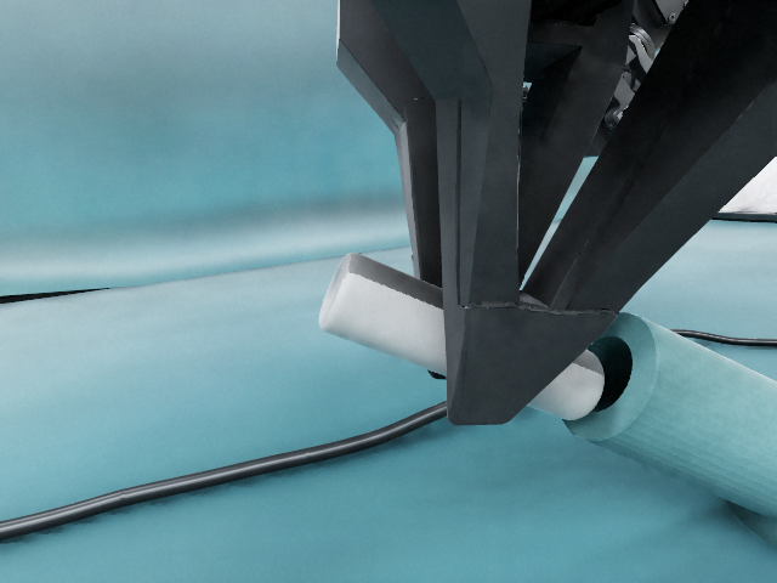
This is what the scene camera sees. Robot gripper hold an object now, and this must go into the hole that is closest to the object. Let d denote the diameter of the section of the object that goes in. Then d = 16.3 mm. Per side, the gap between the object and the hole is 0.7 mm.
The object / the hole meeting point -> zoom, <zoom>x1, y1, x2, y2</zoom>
<zoom>280, 163, 700, 583</zoom>
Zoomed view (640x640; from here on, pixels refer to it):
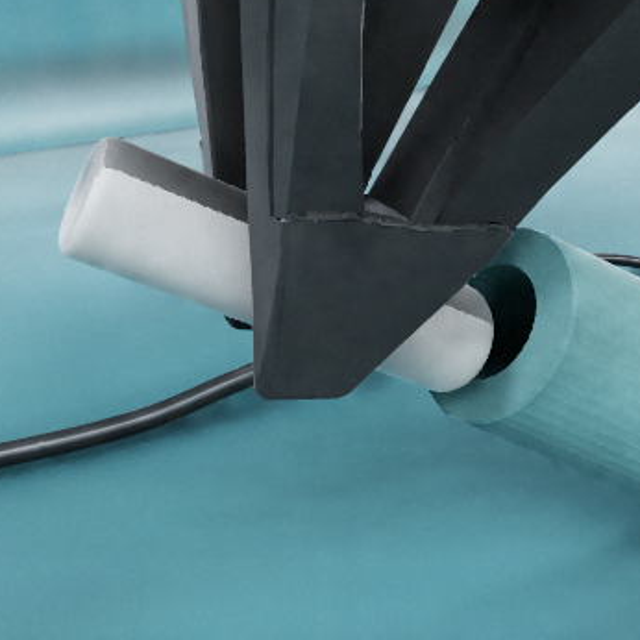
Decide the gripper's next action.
Tilt the object's rear end 6° away from the camera, pivoting on its leading end. Shift the object 4.5 mm up in the image and 0.6 mm toward the camera. Then slide it straight in.
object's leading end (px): (455, 340)
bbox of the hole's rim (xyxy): [445, 264, 536, 379]
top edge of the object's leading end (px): (476, 289)
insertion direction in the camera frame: [0.90, 0.40, 0.15]
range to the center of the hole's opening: 10.9 cm
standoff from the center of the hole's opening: 2.9 mm
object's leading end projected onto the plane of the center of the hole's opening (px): (472, 347)
